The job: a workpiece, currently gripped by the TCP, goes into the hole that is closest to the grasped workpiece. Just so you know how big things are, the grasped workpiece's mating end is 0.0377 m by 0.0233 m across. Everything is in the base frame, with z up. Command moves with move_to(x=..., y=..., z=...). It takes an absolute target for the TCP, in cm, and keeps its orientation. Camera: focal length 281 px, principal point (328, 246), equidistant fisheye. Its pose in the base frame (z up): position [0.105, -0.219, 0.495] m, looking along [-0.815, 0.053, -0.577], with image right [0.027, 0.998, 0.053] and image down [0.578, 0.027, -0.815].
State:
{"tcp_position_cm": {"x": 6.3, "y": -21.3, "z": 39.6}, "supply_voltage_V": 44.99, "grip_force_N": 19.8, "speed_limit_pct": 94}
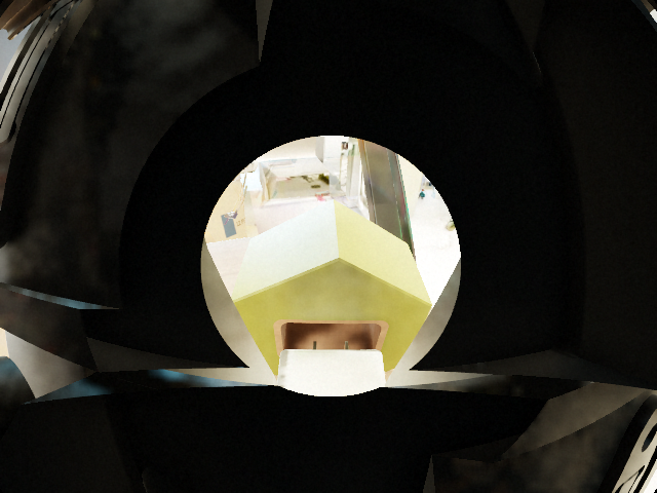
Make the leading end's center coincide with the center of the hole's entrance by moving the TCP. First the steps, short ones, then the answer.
Now at {"x": 6.3, "y": -21.3, "z": 39.6}
Move by {"x": -0.1, "y": 0.0, "z": 0.0}
x: 6.3 - 0.1 = 6.2
y: -21.3 + 0.0 = -21.3
z: 39.6 + 0.0 = 39.6
Final answer: move_to(x=6.2, y=-21.3, z=39.6)
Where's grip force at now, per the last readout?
19.8 N
